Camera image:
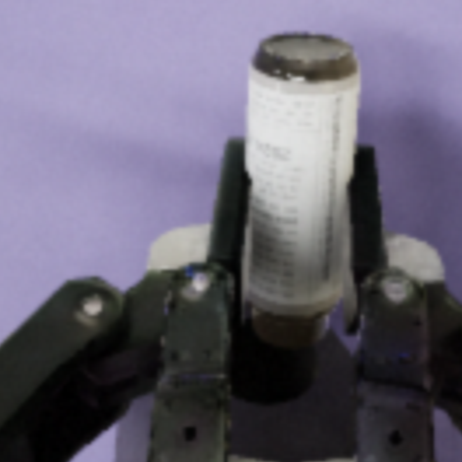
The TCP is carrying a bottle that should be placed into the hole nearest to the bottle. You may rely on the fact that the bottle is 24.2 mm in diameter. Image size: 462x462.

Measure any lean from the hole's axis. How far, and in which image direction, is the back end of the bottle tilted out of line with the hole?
6° to the left

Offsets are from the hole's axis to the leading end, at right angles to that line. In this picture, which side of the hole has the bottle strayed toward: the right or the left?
It has strayed toward the right.

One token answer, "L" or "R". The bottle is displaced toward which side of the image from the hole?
R
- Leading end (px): [290, 322]
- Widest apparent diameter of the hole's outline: 114 px
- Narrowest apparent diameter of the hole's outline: 86 px
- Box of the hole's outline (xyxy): [206, 317, 319, 404]
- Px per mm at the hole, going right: 4.1
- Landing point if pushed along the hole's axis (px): [283, 360]
